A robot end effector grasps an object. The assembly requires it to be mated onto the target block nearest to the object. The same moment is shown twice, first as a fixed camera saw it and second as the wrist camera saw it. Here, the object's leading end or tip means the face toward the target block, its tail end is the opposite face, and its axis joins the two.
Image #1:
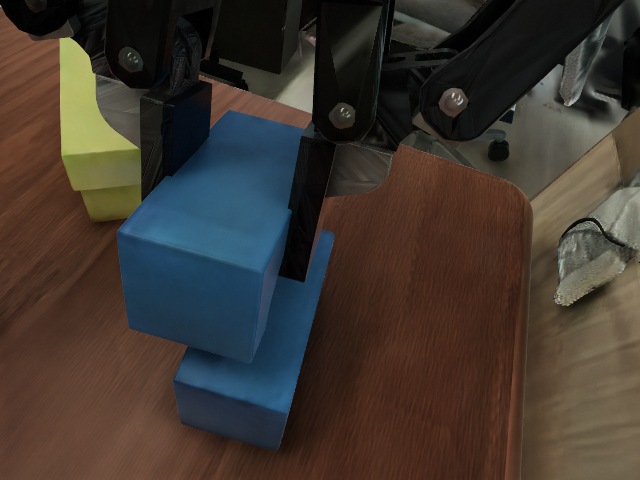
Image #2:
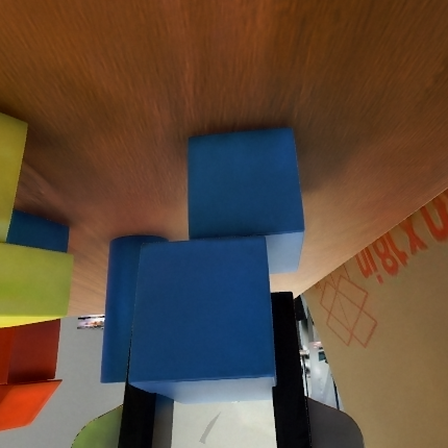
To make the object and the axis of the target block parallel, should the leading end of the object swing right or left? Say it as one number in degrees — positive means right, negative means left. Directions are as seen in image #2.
-1
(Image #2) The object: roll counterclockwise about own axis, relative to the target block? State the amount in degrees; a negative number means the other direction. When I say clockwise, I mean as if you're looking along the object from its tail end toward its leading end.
-1
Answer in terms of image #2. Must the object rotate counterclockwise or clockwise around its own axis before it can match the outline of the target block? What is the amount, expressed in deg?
counterclockwise, 1 degree
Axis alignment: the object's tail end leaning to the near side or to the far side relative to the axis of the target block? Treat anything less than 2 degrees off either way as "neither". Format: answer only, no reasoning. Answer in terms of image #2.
near side
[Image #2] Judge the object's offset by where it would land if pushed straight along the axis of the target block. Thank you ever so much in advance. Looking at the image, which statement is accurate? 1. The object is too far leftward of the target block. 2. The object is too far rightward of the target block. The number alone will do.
1
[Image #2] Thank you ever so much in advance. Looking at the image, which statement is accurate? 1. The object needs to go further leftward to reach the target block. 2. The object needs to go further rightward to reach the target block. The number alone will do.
2
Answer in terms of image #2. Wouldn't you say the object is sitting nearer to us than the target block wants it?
Yes
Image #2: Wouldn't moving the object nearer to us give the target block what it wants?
No
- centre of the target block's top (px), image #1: [266, 295]
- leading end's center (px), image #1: [235, 262]
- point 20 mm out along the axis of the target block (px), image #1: [271, 248]
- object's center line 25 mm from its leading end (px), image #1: [241, 186]
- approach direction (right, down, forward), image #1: [-0.15, 0.65, 0.74]
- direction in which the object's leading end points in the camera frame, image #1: [-0.17, 0.76, 0.63]
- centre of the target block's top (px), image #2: [253, 259]
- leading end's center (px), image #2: [218, 277]
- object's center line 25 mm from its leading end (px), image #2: [218, 375]
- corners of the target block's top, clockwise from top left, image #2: [186, 241], [307, 231], [298, 272], [219, 278]
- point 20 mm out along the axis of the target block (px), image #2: [259, 332]
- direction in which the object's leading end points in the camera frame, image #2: [-0.04, -0.83, 0.56]
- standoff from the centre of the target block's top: 5.1 mm
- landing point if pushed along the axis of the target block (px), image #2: [217, 259]
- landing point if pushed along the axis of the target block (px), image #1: [234, 273]
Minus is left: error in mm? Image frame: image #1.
-9.1 mm
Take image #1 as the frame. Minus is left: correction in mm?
9.1 mm
